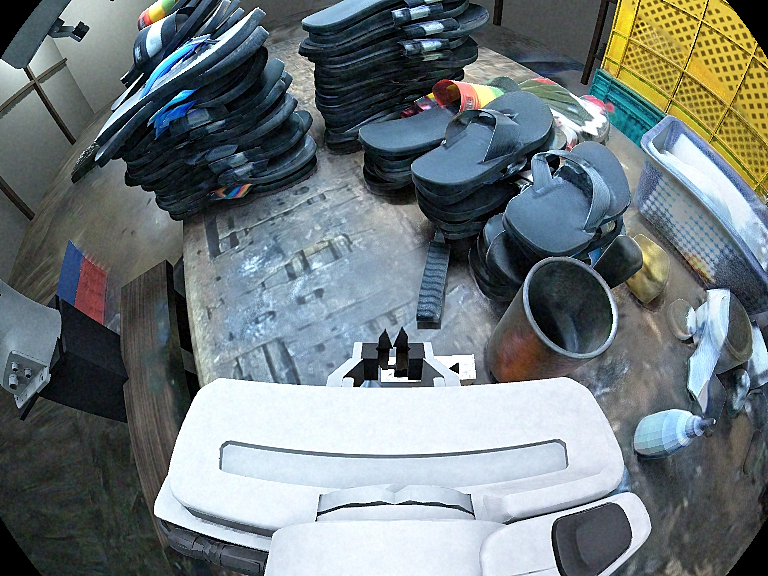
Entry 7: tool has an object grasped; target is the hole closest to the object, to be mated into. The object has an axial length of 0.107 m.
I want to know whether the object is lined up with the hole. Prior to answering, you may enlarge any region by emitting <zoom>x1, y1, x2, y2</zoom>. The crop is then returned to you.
<zoom>350, 310, 450, 410</zoom>
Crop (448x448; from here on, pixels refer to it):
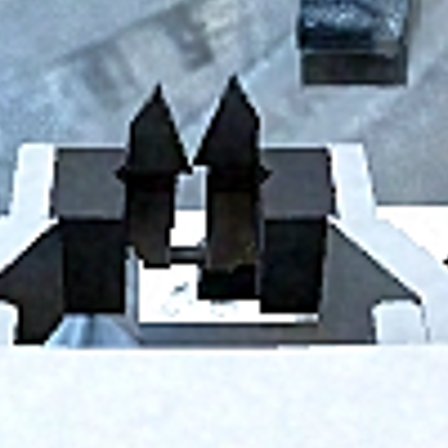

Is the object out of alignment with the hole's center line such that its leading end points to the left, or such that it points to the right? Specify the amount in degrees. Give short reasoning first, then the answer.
Leading end at (188, 259)
50 mm back along its center line: (190, 197)
If it were straight, that would be at (172, 178)
The difference has a component of 17.7 px to the right
At about 6.67 px/mm, that's 17.7 / 6.67 = 2.7 mm
Its top leans asin(2.7 / 50) = 3° that way, so its leading end points to the left
Answer: Left, 3°

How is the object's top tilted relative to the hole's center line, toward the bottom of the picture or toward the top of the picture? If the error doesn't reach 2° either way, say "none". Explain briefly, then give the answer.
Leading end at (188, 259)
50 mm back along its center line: (190, 197)
If it were straight, that would be at (172, 178)
The difference has a component of 19.1 px toward the bottom of the picture
At about 6.34 px/mm, that's 19.1 / 6.34 = 3.0 mm
Its top leans asin(3.0 / 50) = 3° that way, so its leading end points toward the top of the picture
Answer: Down

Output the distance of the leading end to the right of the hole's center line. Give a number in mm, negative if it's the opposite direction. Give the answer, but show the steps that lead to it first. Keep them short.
Leading end at (188, 259), hole at (261, 268)
Gap along the axis ≈ 7.4 mm
Pushed straight in, it lands at (189, 268)
Its miss has a component of 71.9 px to the left
Scale that way ≈ 5.3 px/mm
Offset = 71.9 / 5.3 = 13.6 mm
Answer: -13.6
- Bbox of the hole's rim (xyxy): [201, 236, 322, 301]
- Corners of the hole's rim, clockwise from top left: (201, 239), (320, 236), (322, 298), (201, 301)
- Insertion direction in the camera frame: [0.07, 0.48, 0.87]
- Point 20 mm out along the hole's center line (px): (262, 242)
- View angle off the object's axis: 11°
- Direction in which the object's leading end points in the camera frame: [0.02, 0.43, 0.90]
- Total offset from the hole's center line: 13.6 mm
